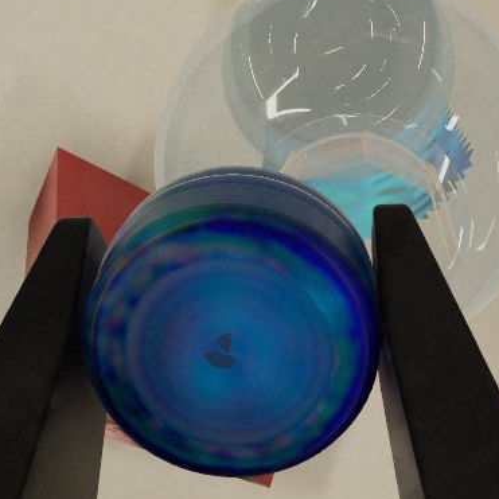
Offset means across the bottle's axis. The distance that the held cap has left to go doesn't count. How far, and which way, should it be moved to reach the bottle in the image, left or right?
14.5 mm right
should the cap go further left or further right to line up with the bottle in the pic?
further right
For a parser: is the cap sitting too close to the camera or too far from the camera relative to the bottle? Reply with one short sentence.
It is too far from the camera.
